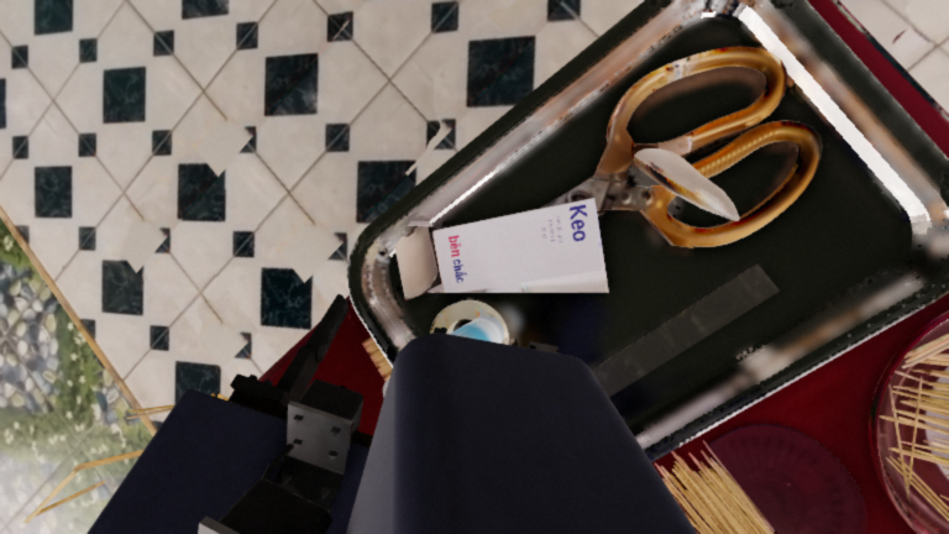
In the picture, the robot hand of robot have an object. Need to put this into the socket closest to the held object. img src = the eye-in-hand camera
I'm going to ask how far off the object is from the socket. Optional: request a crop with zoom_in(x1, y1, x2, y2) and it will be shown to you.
zoom_in(410, 230, 590, 410)
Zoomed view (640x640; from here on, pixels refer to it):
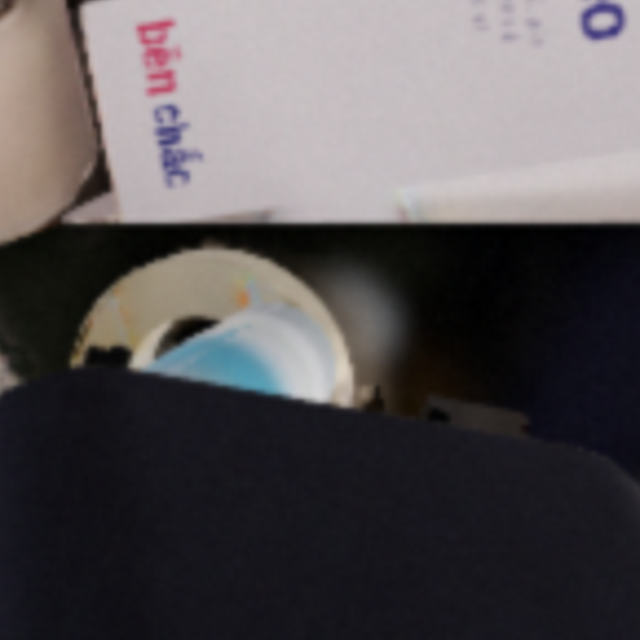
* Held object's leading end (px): [277, 362]
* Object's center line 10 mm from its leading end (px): [250, 381]
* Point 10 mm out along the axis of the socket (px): [186, 405]
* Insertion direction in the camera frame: [0.23, -0.02, 0.97]
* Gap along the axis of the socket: 9.5 mm
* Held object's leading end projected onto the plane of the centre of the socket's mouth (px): [289, 352]
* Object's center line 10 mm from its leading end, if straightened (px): [265, 372]
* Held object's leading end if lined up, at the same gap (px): [186, 404]
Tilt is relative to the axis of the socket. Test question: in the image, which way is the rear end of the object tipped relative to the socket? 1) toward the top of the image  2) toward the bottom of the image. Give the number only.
2
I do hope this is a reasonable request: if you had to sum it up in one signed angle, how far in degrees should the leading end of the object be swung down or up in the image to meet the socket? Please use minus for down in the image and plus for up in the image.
-10°
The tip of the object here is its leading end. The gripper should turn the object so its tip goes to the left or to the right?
So the tip goes to the left.
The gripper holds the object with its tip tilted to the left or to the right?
The tip is tilted to the right.
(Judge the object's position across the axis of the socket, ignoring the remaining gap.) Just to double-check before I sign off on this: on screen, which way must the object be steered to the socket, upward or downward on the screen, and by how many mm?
Downward, 7.9 mm
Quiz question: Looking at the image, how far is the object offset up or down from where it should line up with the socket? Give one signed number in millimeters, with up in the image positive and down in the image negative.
+7.9 mm
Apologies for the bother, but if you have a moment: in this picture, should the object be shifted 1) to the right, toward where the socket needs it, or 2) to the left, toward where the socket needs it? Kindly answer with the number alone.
2
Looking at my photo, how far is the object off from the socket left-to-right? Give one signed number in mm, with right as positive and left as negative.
+15.6 mm
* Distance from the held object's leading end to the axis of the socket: 17.4 mm
